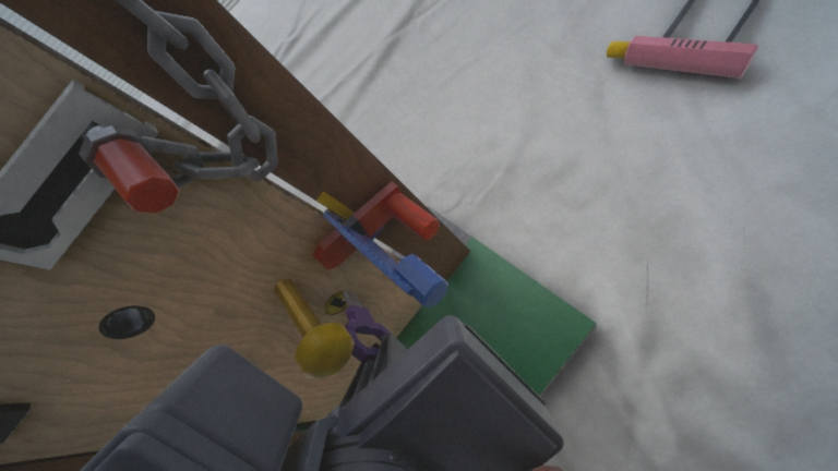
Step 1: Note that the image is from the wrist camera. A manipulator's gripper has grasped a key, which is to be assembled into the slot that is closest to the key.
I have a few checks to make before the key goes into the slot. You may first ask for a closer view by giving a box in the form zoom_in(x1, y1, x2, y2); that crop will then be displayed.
zoom_in(280, 250, 390, 360)
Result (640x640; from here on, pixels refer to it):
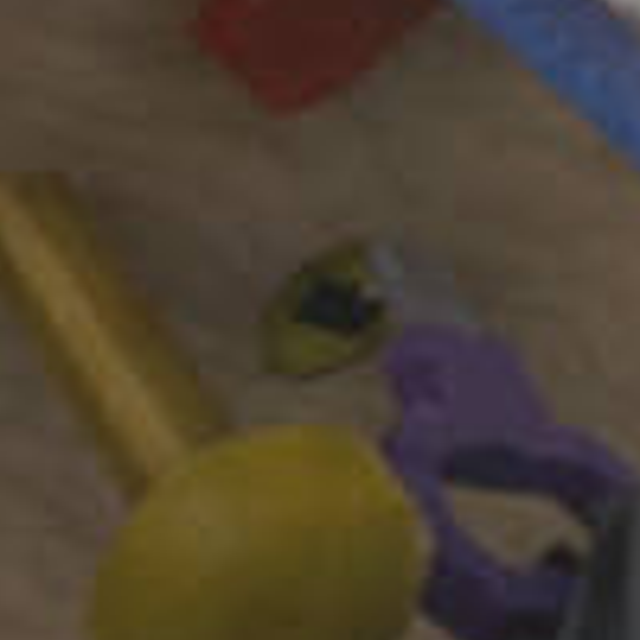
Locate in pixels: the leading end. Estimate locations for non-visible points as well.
[398, 245]
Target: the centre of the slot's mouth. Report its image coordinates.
[338, 308]
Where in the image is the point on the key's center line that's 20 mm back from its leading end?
[463, 385]
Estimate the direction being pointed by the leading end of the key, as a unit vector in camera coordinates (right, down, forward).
[-0.47, -0.60, 0.65]
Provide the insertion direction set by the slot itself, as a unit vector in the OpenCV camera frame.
[-0.64, -0.51, 0.57]
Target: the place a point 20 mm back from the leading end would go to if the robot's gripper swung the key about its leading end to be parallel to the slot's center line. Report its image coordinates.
[500, 365]
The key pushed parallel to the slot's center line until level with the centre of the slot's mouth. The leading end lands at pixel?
[384, 229]
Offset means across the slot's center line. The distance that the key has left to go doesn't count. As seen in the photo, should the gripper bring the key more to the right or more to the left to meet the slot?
It should bring it more to the left.
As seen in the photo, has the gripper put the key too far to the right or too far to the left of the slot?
It has put it too far to the right.
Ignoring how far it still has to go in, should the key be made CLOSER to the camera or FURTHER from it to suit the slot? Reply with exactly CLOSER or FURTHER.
FURTHER
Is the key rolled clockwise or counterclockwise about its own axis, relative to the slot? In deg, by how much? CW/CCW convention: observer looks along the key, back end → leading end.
Unclear from this view: somewhere between 11 deg clockwise and 20 deg counterclockwise. I'd look again from closer, or from another side.
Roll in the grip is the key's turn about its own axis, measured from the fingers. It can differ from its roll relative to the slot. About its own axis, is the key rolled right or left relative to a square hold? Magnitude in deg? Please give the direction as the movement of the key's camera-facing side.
Unclear from this view: somewhere between 25 deg left and 6 deg right. I'd look again from closer, or from another side.
